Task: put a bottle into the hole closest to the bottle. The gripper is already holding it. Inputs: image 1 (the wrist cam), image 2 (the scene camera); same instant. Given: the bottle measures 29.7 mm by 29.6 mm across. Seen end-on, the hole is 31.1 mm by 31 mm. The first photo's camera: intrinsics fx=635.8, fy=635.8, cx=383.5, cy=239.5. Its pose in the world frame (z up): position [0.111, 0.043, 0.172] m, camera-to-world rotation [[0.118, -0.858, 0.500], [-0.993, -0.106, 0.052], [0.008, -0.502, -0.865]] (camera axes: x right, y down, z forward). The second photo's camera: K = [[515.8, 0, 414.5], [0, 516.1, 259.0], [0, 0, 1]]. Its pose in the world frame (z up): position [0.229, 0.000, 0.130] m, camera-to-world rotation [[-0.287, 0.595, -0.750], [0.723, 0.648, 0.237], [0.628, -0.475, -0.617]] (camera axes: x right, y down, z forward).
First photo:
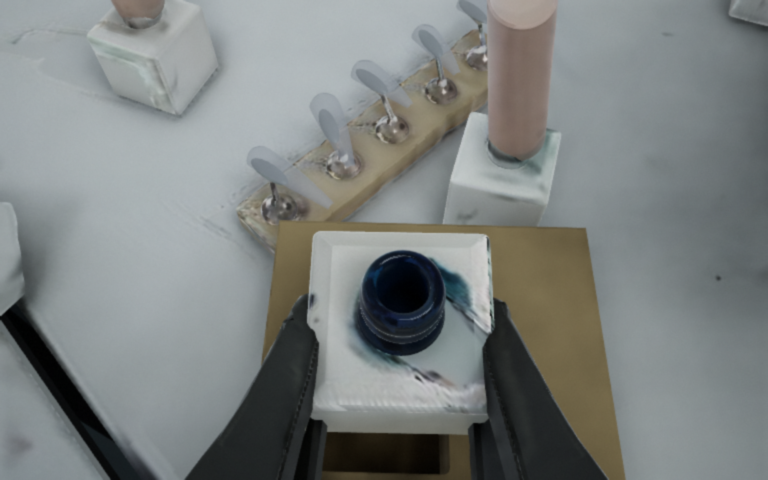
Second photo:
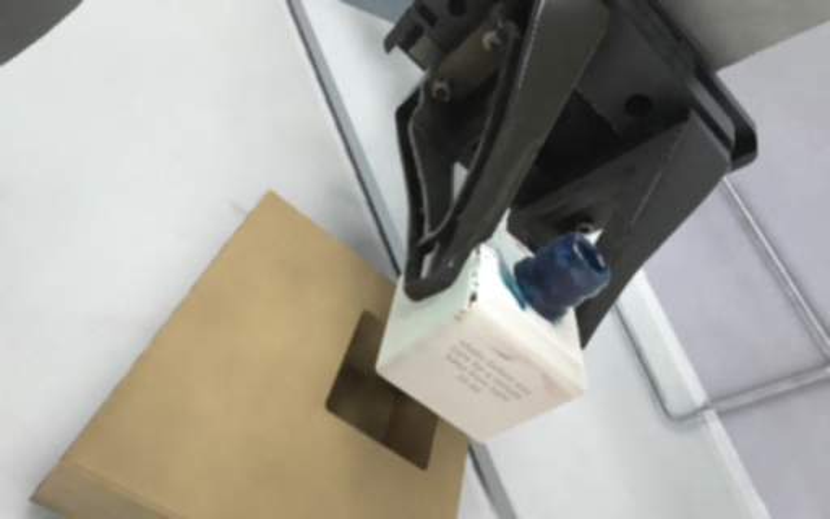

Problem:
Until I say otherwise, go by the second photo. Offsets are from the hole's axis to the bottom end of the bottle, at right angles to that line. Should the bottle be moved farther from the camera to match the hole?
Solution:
Yes
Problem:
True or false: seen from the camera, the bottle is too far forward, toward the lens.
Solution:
True
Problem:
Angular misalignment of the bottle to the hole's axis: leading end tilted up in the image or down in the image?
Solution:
Down
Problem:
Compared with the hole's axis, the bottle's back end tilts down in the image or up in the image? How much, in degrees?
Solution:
Up, 4°
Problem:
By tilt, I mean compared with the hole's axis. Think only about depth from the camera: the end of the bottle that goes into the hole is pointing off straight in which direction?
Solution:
Toward the camera
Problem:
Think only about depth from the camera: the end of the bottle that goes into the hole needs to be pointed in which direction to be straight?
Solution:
Away from the camera
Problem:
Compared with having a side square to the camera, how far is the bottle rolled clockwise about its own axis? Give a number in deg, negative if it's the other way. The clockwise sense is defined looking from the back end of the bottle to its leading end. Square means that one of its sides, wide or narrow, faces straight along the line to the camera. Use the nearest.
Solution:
-34
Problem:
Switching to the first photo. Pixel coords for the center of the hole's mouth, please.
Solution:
(378, 400)
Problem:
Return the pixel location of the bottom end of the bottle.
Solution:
(397, 356)
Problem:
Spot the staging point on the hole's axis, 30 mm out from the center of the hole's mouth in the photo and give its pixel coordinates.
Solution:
(379, 354)
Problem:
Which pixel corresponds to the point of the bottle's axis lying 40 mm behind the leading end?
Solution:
(402, 288)
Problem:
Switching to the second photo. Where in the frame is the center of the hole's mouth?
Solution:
(393, 386)
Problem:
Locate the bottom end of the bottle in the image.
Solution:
(436, 356)
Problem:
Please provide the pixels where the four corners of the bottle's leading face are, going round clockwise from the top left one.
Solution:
(397, 276), (486, 344), (481, 447), (371, 373)
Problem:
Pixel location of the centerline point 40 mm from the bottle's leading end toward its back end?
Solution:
(586, 259)
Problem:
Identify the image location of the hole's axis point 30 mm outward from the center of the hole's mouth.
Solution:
(476, 341)
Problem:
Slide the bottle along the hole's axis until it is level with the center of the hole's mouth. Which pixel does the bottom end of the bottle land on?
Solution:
(379, 387)
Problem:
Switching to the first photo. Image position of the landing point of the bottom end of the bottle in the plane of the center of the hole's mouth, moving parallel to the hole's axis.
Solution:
(394, 388)
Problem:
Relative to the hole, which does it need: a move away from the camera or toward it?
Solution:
toward
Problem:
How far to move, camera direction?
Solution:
2.8 mm toward the camera.
